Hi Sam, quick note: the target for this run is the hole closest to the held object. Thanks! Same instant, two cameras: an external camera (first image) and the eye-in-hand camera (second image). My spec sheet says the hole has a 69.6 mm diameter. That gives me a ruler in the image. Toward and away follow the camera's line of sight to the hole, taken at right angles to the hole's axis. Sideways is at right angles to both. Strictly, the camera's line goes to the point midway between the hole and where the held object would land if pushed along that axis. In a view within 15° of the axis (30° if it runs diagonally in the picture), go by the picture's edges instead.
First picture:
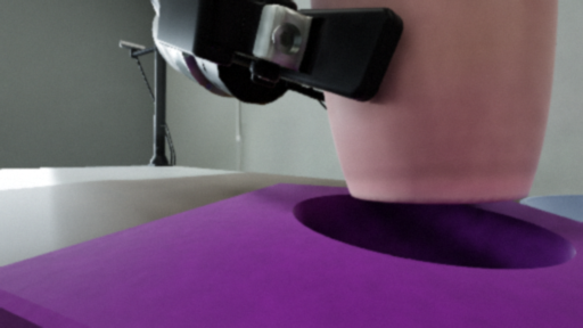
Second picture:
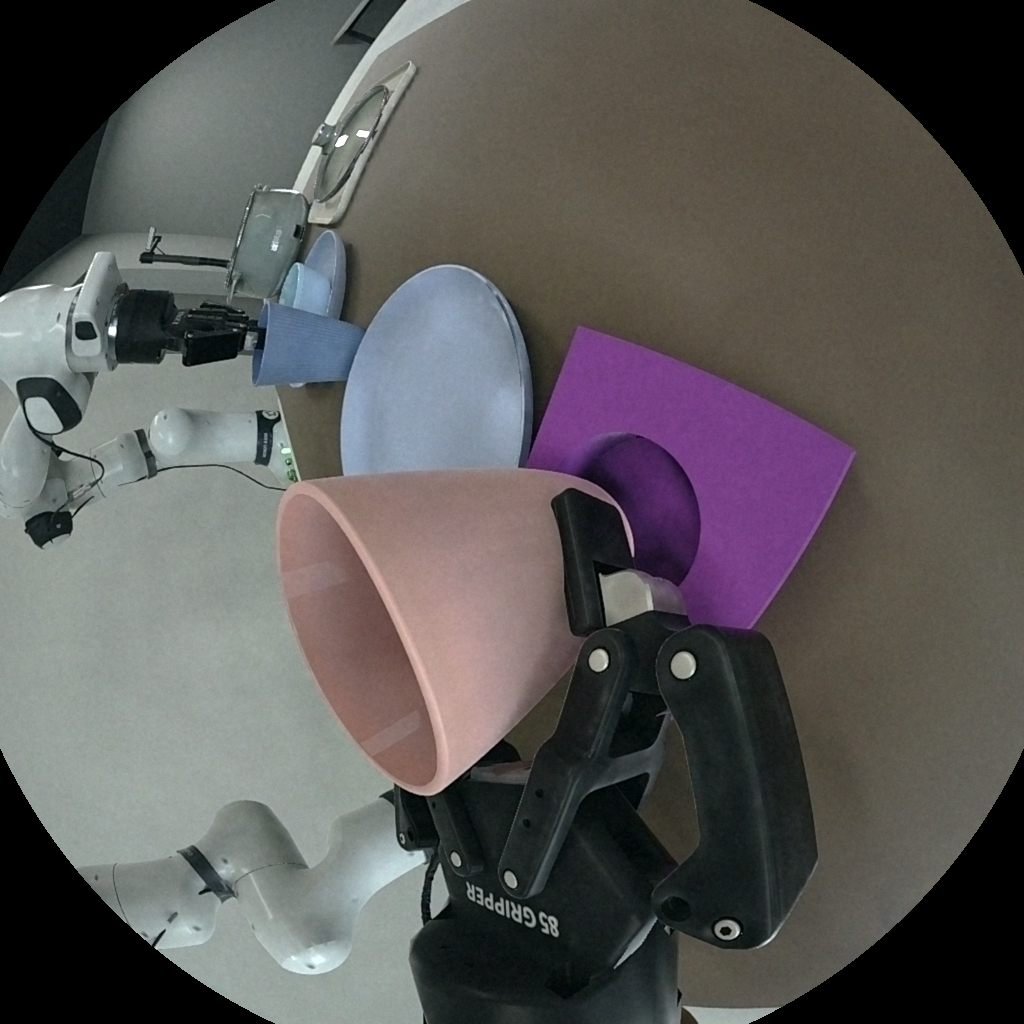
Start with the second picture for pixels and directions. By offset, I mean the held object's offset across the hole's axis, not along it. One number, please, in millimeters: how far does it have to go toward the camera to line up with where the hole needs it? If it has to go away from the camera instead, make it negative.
+17.7 mm
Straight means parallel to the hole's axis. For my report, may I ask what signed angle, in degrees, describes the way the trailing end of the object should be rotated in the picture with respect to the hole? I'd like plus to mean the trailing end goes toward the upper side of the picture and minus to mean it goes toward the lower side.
+7°
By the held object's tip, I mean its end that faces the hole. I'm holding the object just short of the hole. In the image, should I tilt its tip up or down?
Down
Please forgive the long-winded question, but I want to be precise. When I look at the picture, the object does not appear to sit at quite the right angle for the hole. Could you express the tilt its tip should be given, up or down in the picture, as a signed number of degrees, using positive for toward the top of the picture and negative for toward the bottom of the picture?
-7°
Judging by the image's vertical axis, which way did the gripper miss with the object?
Down
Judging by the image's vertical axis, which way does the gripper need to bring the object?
Up
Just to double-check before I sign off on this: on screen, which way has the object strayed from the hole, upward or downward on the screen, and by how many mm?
Downward, 3.8 mm
